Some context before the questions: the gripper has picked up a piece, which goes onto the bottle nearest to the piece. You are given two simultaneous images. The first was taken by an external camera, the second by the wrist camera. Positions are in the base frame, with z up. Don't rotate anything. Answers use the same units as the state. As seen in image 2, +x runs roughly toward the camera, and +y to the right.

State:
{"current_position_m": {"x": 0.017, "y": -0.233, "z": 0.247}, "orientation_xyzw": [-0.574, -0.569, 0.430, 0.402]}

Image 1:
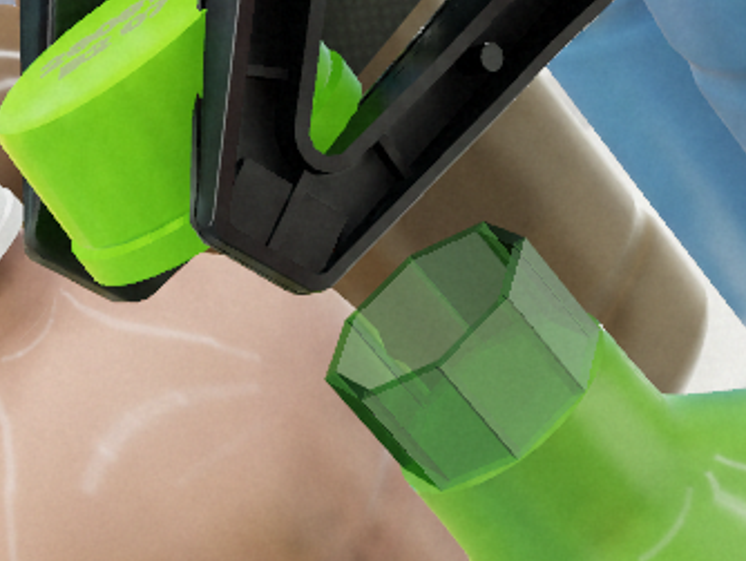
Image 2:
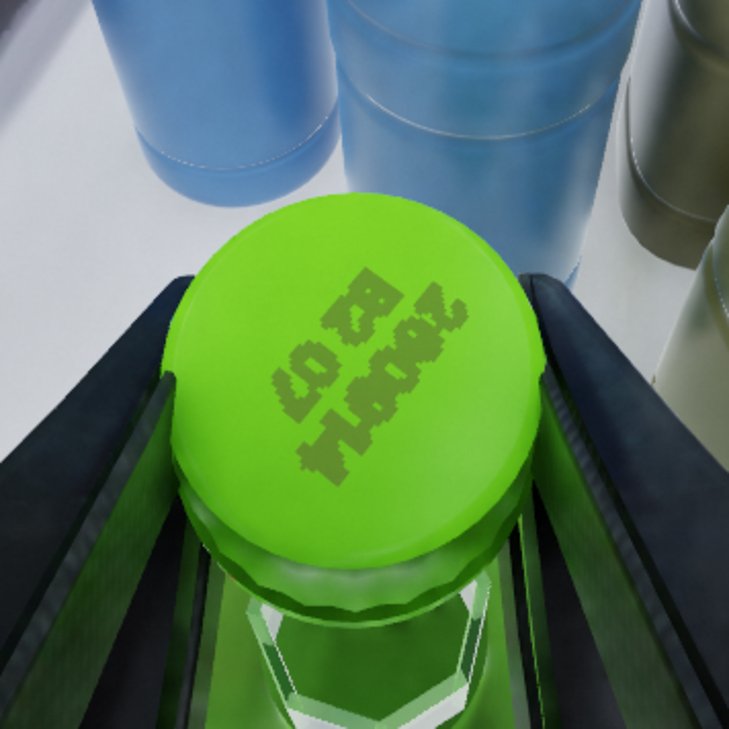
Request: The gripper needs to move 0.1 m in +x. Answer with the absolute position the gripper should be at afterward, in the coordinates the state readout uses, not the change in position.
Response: {"x": 0.117, "y": -0.233, "z": 0.247}
